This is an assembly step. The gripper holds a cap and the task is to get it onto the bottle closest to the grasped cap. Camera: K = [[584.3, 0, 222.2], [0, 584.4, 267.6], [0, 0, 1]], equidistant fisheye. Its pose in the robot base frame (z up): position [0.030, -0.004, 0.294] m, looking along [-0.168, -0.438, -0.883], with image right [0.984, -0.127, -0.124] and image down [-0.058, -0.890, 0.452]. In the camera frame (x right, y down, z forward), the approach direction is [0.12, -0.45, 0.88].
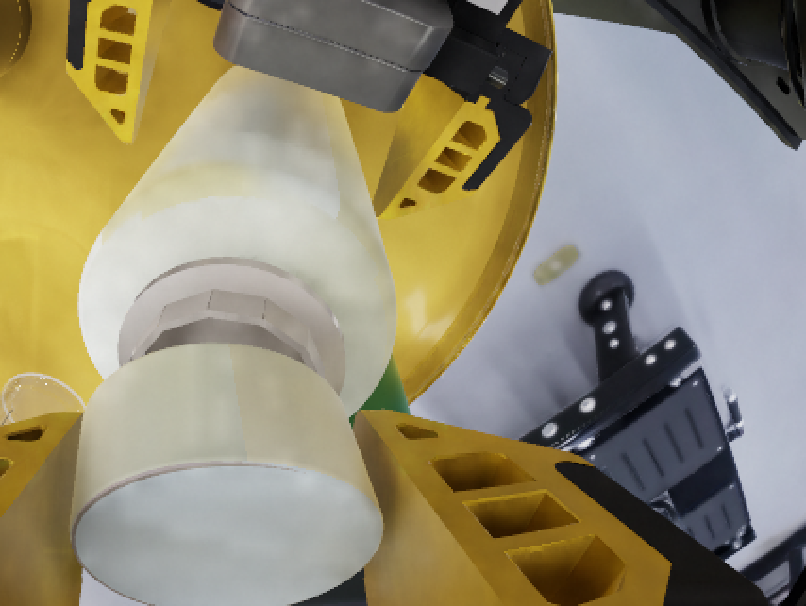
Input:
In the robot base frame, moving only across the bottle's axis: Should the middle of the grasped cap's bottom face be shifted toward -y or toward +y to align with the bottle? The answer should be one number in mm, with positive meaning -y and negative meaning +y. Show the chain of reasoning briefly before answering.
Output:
Move to the right ≈ -0.1 mm, along [0.96, -0.28, 0.00]
Move away from the viewer ≈ 0.3 mm, along [-0.28, -0.96, 0.00]
y: -0.1 × -0.28 + 0.3 × -0.96 = -0.3 mm
=> 0.3
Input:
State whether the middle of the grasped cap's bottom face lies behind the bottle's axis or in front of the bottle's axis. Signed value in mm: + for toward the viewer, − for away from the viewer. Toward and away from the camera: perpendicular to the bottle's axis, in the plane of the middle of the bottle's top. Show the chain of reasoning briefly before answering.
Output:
Leading end at [214, 435], bottle at [222, 395]
Gap along the axis ≈ 11.0 mm
Pushed straight on, it lands at [222, 394]
Its miss has a component of 1.1 px toward the viewer
Scale that way ≈ 4.19 px/mm
Offset = 1.1 / 4.19 = 0.3 mm
=> 0.3
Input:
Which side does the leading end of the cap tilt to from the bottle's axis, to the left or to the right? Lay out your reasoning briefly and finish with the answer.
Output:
Leading end at [214, 435]
20 mm back along its center line: [216, 537]
If it were straight, that would be at [195, 530]
The difference has a component of 22.9 px to the right
At about 7.05 px/mm, that's 22.9 / 7.05 = 3.2 mm
Its tail end leans asin(3.2 / 20) = 9° that way, so its leading end points to the left
=> left
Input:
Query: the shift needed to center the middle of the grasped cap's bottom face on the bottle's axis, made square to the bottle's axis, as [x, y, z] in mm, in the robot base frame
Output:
[-0.1, -0.2, 0.0]
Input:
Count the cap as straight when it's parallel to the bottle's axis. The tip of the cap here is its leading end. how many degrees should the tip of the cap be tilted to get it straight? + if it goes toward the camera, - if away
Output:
-3°
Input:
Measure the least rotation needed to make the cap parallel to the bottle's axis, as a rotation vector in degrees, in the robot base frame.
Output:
[-6, -8, 0]
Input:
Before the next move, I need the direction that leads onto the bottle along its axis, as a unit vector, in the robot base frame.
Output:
[0.00, 0.00, -1.00]
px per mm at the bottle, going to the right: 5.5
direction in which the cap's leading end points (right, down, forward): [-0.03, -0.53, 0.85]
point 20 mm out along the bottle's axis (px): [205, 476]
